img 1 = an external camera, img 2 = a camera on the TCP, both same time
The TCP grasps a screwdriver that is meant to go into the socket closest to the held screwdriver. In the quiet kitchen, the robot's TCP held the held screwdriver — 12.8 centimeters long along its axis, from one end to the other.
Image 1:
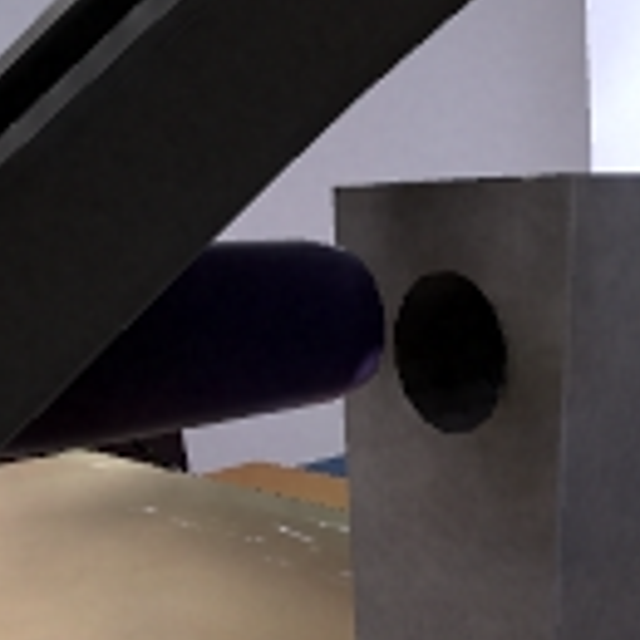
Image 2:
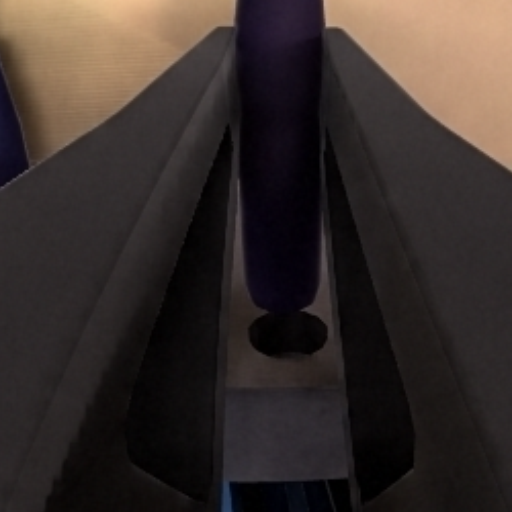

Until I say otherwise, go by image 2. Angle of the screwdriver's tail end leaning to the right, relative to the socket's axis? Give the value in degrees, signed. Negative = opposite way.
0
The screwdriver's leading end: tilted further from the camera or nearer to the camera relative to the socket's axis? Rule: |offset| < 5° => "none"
none
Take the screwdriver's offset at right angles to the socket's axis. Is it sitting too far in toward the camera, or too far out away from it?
Too far in toward the camera
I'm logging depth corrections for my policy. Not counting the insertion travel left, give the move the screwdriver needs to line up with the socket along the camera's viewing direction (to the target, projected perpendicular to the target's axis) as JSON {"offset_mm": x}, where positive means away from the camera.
{"offset_mm": 4.5}
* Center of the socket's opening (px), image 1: [446, 354]
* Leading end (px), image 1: [352, 318]
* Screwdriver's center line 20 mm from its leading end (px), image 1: [121, 350]
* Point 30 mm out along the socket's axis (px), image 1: [145, 406]
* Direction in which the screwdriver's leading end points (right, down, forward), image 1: [0.74, -0.25, 0.62]
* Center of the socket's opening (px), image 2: [288, 332]
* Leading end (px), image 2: [283, 298]
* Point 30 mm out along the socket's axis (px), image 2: [283, 191]
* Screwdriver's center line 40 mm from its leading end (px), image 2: [279, 69]
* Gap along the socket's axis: 11.4 mm
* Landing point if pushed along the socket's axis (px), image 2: [285, 348]
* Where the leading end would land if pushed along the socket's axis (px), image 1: [450, 305]
